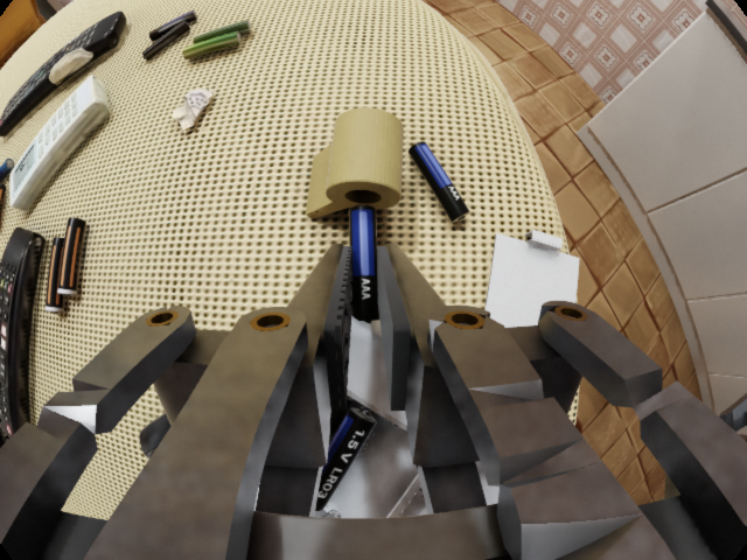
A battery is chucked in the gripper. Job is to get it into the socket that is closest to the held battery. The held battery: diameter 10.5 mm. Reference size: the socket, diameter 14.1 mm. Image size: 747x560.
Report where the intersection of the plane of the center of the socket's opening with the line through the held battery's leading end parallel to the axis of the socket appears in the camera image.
(363, 199)
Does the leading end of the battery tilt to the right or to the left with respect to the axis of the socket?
left
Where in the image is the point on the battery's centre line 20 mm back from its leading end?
(363, 258)
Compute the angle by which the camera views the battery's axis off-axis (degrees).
69.4
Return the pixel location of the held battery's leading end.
(362, 208)
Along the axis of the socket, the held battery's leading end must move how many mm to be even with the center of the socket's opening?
4 mm
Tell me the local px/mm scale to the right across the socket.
2.6
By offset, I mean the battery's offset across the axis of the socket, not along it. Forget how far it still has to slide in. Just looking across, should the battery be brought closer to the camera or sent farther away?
closer
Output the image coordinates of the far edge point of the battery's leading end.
(361, 213)
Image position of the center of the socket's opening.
(363, 197)
